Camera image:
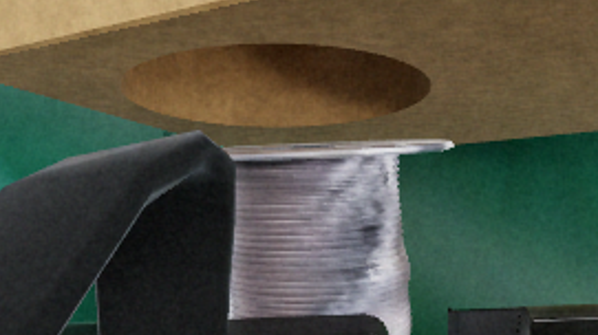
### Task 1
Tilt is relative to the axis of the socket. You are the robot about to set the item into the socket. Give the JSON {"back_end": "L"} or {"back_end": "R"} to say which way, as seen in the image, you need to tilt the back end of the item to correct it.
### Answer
{"back_end": "L"}
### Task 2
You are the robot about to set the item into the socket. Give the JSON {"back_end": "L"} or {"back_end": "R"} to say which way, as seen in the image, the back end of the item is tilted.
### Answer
{"back_end": "R"}
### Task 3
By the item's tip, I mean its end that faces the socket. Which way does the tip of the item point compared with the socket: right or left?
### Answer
Left
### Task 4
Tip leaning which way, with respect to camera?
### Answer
Toward the camera.
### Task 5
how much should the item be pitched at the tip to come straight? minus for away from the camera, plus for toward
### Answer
-12°
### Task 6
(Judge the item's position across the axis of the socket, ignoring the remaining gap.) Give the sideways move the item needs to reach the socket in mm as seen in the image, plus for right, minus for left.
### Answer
-5.4 mm
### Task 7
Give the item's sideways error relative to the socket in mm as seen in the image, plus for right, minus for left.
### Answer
+5.4 mm
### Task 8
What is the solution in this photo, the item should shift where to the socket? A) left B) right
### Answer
A
